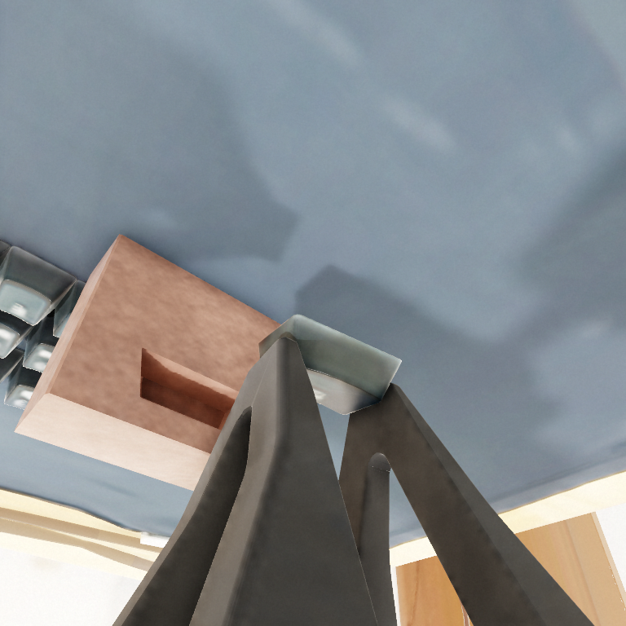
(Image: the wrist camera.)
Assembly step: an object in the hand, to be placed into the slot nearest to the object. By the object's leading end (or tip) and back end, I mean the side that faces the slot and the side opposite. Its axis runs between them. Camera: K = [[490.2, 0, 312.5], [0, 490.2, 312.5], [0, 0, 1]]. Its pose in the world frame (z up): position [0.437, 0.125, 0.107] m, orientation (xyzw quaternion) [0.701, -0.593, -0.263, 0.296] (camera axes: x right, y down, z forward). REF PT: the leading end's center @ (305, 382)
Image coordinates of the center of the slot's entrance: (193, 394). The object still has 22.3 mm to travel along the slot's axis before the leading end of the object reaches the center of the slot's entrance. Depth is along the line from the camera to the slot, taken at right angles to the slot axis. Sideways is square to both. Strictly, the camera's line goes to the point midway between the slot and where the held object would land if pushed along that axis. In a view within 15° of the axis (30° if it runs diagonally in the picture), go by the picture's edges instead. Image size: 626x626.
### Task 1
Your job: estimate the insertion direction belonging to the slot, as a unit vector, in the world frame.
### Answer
[-0.85, 0.52, 0.00]

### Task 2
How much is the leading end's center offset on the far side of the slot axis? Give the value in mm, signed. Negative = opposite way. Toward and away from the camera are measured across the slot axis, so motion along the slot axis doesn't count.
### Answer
9.6

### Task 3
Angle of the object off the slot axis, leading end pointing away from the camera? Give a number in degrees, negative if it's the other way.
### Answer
13

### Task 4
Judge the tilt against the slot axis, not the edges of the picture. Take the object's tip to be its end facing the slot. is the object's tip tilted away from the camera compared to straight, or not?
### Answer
yes

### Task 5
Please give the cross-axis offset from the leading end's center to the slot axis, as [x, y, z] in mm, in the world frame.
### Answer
[8.7, 14.1, -0.6]

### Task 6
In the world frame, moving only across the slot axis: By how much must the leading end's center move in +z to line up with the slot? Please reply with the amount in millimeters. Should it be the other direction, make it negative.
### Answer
-0.6
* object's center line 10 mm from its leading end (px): (329, 368)
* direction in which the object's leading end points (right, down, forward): [-0.53, 0.42, 0.73]
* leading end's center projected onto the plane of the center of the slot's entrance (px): (249, 420)
